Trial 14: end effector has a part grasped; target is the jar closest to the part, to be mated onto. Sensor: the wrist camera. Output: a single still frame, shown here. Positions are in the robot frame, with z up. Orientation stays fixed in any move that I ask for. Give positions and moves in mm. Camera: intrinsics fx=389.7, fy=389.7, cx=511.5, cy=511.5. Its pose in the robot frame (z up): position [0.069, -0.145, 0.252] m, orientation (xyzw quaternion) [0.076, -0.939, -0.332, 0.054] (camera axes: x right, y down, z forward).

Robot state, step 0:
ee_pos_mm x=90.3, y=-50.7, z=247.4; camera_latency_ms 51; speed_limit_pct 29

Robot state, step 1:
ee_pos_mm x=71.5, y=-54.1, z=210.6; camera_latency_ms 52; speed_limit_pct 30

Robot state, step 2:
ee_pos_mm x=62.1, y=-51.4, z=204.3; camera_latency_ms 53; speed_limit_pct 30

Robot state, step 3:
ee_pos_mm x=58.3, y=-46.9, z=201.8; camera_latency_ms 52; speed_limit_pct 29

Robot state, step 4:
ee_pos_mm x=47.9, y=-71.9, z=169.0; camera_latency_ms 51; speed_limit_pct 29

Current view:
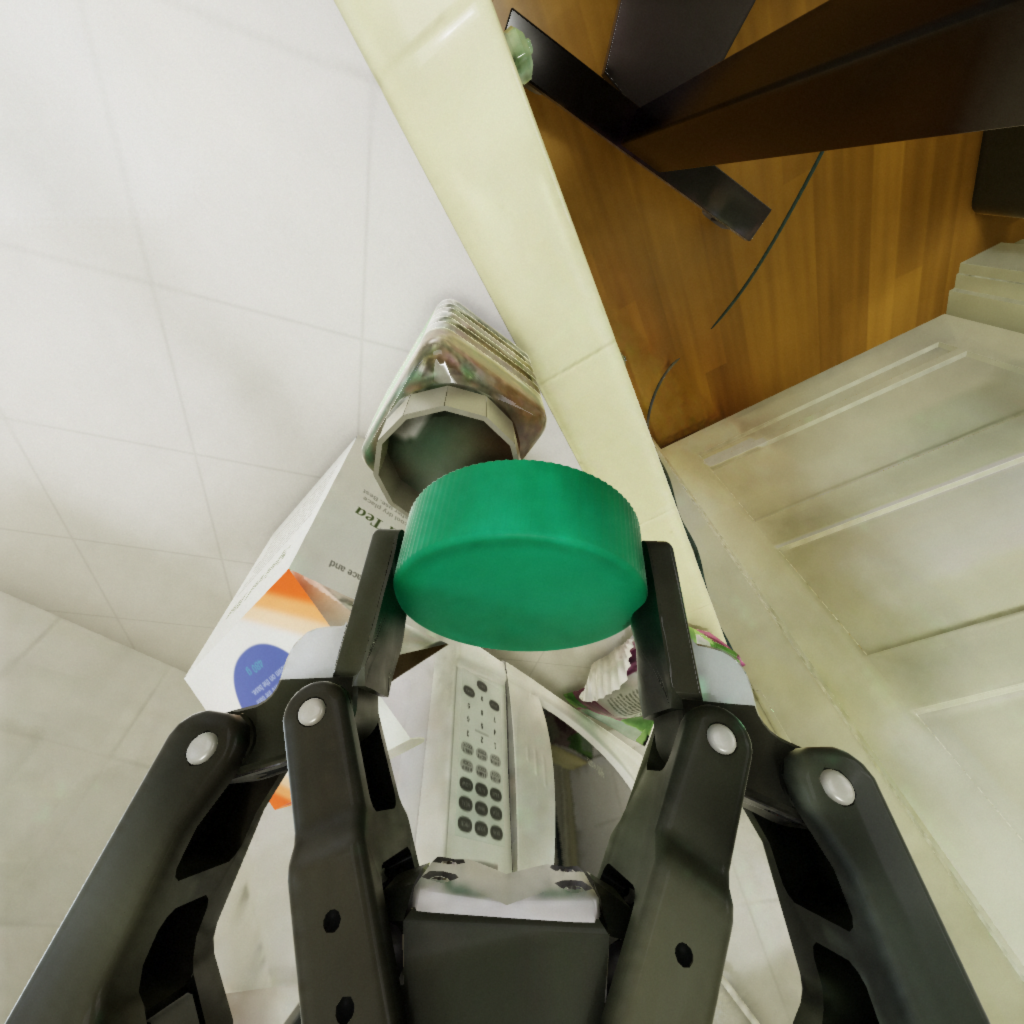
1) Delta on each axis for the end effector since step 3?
x=-10.4, y=-25.0, z=-32.8
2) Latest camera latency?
51 ms
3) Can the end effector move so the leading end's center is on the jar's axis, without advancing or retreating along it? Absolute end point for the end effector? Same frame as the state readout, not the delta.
x=72.0, y=-58.5, z=169.0
